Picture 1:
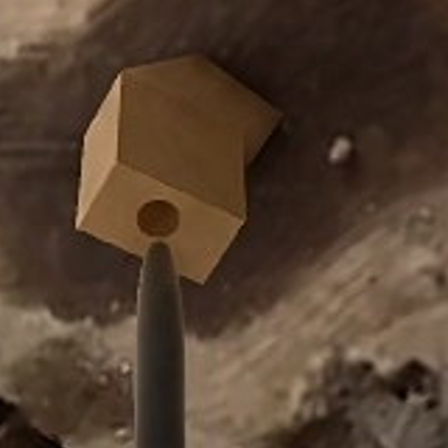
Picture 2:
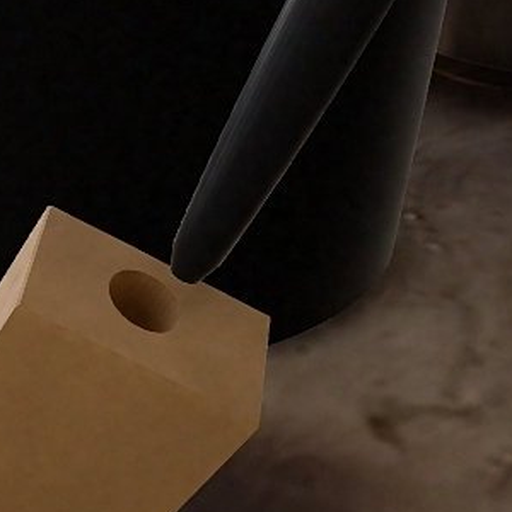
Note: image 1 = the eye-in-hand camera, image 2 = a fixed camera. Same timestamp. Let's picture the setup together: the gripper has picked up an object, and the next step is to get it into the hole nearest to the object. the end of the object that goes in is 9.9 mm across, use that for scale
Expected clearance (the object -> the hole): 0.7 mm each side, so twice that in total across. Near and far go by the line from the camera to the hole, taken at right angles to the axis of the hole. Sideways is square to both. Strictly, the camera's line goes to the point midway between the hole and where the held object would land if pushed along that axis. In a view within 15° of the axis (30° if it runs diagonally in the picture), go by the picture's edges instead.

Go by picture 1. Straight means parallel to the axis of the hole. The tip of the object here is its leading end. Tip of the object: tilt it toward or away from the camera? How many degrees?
Toward, 12°
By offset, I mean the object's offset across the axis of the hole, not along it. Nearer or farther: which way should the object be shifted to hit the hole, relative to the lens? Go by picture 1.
Nearer
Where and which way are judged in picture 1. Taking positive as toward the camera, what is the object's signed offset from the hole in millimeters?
-2.7 mm
